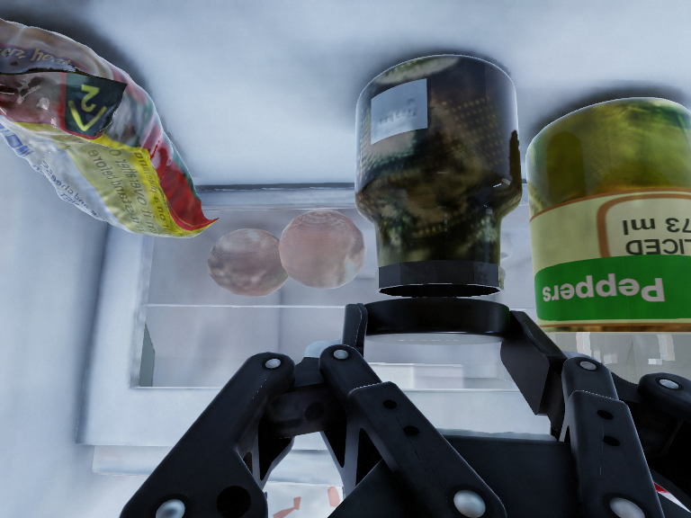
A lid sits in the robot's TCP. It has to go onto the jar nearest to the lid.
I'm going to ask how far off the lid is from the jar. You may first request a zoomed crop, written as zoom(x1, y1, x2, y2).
zoom(260, 180, 510, 430)
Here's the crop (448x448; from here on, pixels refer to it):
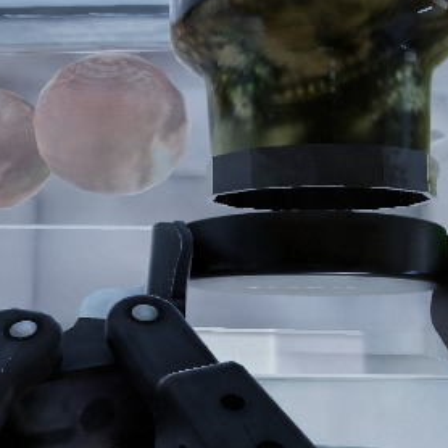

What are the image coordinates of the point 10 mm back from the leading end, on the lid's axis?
x=307, y=278

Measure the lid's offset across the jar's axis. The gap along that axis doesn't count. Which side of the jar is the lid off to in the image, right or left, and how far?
Left, 2.8 mm

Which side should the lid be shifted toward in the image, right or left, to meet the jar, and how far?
Right, 2.8 mm

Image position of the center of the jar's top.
x=317, y=200

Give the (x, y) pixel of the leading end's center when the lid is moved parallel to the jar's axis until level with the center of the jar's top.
x=305, y=197

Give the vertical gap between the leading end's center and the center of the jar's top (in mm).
8.0 mm

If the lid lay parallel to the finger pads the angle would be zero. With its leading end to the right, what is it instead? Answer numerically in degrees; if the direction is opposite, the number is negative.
-1

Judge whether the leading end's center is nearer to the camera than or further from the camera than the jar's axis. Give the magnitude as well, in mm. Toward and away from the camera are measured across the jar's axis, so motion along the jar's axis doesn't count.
Can't tell exactly from this view: somewhere between 12.0 mm nearer and 2.0 mm further. A closer look or another angle would help.

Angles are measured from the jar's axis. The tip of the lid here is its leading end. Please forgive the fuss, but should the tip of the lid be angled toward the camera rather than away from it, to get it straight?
Yes

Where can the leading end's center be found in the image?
x=305, y=233

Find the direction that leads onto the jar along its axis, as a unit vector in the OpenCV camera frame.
[0.02, -0.98, 0.19]

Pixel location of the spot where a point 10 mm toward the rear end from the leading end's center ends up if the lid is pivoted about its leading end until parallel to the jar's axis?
x=306, y=278
